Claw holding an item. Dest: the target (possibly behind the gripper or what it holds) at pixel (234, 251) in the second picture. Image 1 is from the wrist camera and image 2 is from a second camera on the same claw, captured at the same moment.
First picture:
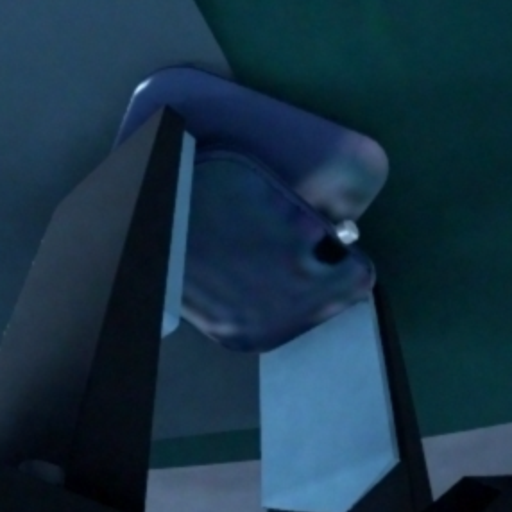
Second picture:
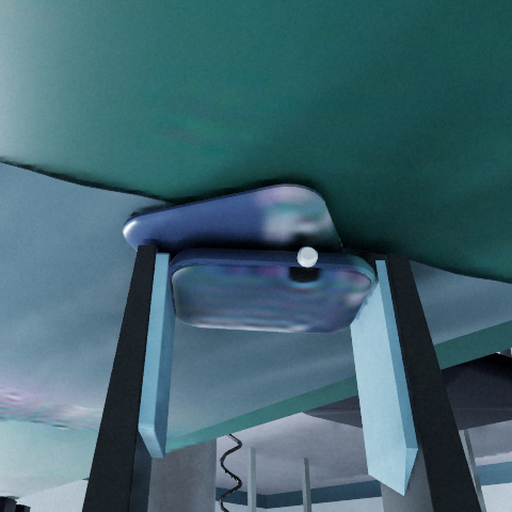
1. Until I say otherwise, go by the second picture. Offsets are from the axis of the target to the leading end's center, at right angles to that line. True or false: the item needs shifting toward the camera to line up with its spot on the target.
True

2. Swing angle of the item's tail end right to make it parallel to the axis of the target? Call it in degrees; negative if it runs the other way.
0
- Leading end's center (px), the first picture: (243, 247)
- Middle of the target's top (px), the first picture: (238, 191)
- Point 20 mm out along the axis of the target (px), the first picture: (239, 274)
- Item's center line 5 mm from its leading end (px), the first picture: (243, 267)
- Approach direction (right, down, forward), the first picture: [0.01, -0.72, 0.69]
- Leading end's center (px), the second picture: (265, 279)
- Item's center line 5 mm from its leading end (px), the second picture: (266, 299)
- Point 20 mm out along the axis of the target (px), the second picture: (234, 332)
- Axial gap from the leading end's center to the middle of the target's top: 4.0 mm
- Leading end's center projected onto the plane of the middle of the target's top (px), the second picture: (265, 264)
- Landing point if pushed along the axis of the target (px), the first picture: (243, 232)
